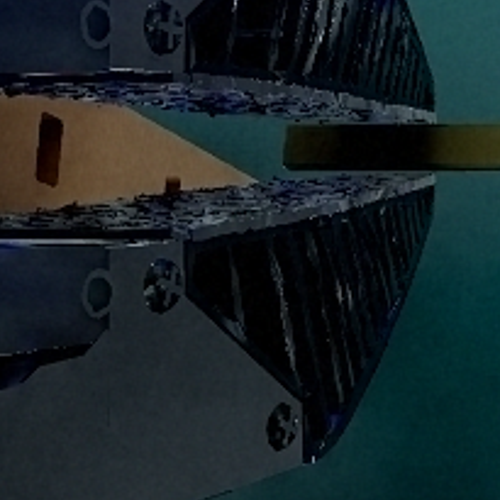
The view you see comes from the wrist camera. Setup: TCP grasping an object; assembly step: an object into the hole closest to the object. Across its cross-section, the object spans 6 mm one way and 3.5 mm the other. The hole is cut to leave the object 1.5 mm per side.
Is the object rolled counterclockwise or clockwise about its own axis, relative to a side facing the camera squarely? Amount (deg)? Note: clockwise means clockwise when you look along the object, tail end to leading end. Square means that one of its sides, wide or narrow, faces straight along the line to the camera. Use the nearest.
clockwise, 11.2 degrees
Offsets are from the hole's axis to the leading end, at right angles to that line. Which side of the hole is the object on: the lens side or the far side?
the far side
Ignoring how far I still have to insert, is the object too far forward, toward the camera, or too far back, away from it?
It's too far back.
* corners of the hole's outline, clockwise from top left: (41, 109), (63, 120), (57, 188), (34, 179)
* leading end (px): (286, 147)
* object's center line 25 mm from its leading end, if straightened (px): (479, 148)
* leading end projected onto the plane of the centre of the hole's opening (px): (60, 146)
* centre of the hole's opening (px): (49, 149)
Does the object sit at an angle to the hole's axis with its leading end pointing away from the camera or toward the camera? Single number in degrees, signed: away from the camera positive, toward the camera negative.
-0.3
